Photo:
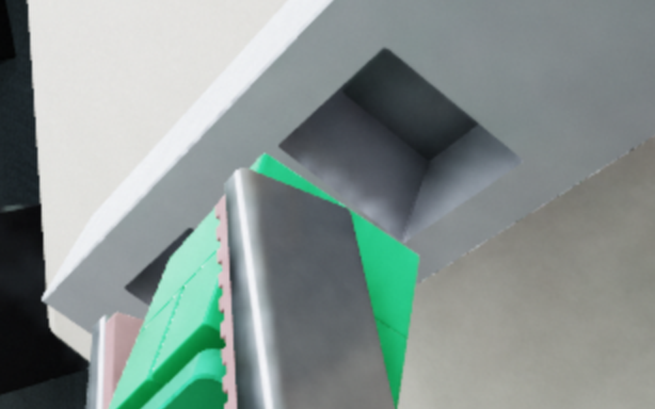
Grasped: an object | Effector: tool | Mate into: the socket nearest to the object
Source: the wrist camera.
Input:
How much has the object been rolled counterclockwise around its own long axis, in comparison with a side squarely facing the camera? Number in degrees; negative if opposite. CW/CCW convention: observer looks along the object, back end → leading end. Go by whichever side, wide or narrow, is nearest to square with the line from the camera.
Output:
-23
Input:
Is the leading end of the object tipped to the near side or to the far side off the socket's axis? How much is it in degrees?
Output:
Far side, 5°
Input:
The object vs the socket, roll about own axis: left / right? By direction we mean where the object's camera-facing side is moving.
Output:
Left
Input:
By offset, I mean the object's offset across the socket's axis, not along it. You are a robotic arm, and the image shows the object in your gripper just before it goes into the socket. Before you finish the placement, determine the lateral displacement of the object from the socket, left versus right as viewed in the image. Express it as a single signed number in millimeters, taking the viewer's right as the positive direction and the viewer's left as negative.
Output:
-11.0 mm
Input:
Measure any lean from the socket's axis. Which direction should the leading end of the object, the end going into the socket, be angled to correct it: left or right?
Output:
right
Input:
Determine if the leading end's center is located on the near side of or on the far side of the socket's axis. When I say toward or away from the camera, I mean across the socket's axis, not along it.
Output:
Far side
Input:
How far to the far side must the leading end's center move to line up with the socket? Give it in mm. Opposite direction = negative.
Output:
-4.9
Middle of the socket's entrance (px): (395, 153)
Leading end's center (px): (289, 258)
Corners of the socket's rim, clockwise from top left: (277, 146), (385, 46), (524, 161), (403, 243)
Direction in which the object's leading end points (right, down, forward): [0.23, -0.67, 0.71]
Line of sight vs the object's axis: 43°
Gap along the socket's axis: 29.1 mm
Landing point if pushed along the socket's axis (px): (332, 151)
